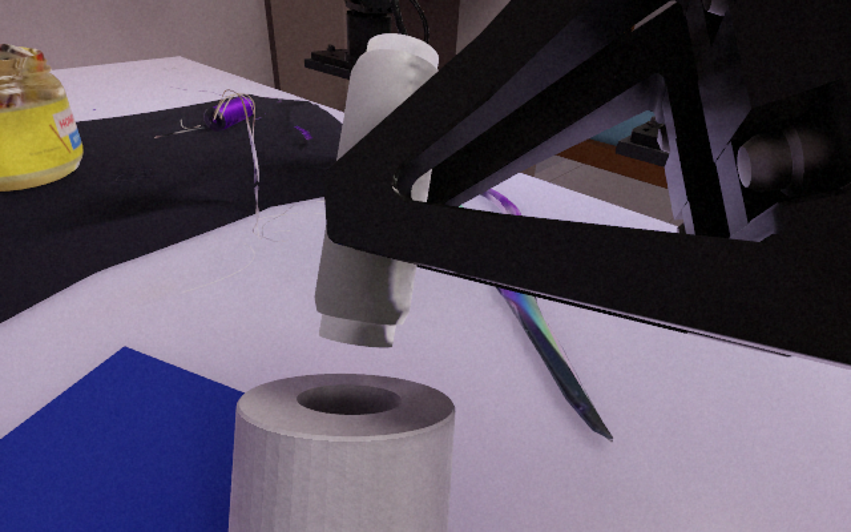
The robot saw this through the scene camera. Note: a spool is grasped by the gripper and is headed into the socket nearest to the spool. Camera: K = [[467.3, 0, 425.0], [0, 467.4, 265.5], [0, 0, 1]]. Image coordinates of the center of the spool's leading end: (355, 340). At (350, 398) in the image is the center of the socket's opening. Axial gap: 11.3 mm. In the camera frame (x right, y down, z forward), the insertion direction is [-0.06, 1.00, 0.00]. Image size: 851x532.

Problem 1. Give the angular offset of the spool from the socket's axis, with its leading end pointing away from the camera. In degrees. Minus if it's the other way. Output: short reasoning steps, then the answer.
If it were straight, the spool would be seen about 80° from end-on
It's seen about 82° from end-on
Its tail end leans 82 - 80 = 2° away from the camera, so its leading end points towards the camera
Final answer: -2
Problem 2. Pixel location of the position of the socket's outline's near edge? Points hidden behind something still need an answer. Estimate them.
(348, 415)
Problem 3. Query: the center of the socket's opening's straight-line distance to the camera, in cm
9.6 cm
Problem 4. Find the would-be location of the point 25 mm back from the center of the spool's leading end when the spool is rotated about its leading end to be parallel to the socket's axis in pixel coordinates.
(364, 212)
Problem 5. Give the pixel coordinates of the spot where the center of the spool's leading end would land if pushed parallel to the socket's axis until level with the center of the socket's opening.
(352, 398)
